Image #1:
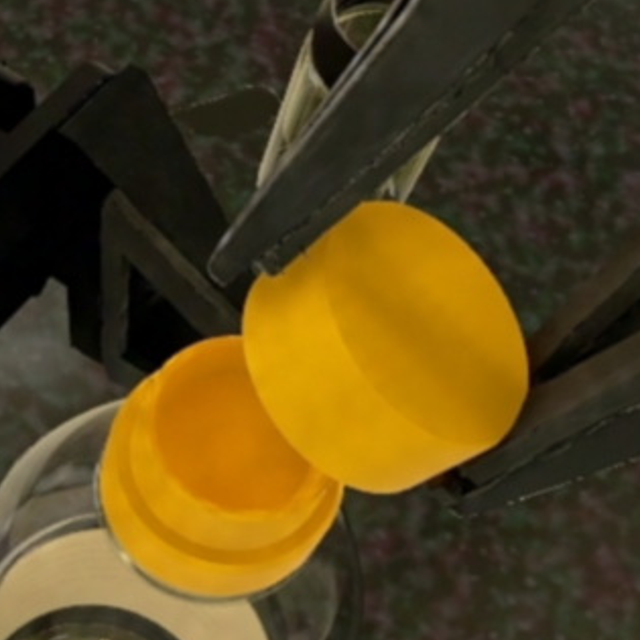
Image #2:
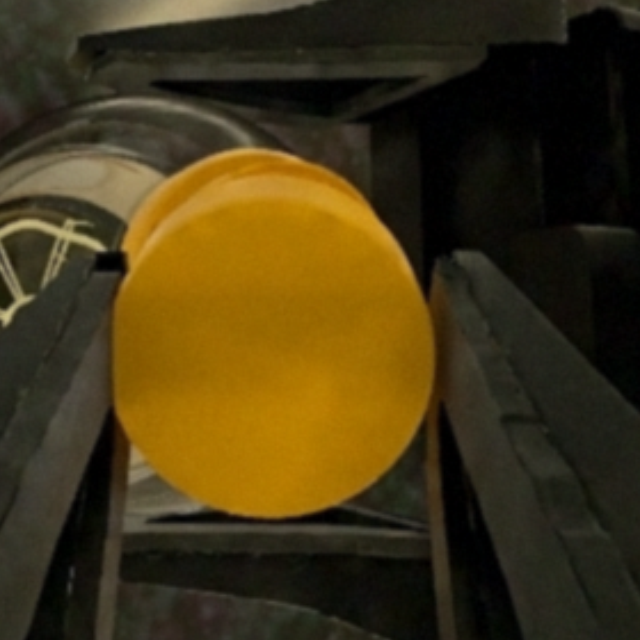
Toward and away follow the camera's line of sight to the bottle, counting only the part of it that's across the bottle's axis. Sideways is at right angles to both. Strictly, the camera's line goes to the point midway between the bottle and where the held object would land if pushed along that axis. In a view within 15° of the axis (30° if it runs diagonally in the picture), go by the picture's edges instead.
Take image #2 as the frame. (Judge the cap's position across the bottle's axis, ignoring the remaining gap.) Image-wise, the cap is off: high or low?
Low

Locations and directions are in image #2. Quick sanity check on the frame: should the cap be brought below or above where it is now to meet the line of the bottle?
Above

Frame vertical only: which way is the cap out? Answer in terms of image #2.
Toward the bottom

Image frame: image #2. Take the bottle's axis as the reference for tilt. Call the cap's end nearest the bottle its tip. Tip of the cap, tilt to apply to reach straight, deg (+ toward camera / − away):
22°

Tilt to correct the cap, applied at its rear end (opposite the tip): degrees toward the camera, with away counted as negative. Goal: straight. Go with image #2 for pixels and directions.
-22°

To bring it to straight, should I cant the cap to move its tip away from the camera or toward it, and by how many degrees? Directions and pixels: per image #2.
Tip toward the camera, 22°

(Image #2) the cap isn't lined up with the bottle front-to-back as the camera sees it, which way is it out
forward, toward the camera

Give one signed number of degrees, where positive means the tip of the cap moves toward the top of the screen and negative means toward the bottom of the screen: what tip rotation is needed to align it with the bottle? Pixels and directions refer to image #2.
-13

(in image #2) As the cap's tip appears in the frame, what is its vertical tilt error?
Tip tilted up

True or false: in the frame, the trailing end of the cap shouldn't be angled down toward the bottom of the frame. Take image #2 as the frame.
True
